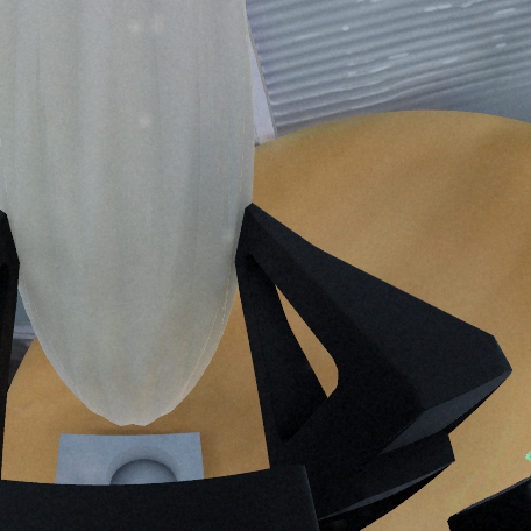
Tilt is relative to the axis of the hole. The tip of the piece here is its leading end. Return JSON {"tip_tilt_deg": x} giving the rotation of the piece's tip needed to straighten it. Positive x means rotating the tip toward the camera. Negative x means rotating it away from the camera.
{"tip_tilt_deg": 10}
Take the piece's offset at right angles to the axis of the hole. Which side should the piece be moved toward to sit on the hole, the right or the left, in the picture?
right
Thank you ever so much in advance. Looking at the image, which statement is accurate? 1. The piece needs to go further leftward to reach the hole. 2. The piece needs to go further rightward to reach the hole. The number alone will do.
2
